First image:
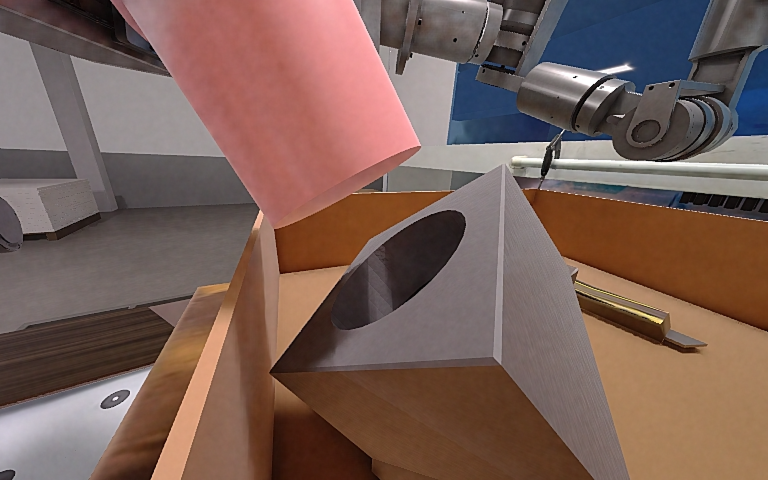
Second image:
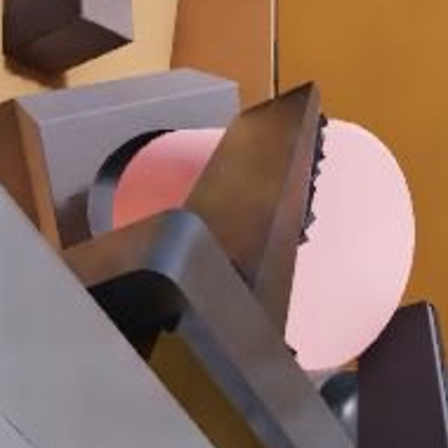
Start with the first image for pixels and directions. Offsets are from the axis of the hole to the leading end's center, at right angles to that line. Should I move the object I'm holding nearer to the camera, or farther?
I should move it nearer.
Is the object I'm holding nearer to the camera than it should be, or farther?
It's farther than it should be.
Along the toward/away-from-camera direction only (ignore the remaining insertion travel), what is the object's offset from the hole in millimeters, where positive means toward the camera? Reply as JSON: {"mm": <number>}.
{"mm": -4}
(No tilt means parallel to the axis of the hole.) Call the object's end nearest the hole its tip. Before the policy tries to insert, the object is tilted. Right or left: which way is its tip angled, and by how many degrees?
Left, 10.7 degrees
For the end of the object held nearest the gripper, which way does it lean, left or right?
right
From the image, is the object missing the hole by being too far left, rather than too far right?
No
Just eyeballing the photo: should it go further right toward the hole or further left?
It should go further left.
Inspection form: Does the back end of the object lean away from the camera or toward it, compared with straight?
The back end leans 4.3° away from the camera.
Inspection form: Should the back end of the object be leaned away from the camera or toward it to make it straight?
The back end should be leaned 4.3° toward the camera.
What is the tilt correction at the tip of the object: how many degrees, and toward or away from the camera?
4.3° away from the camera
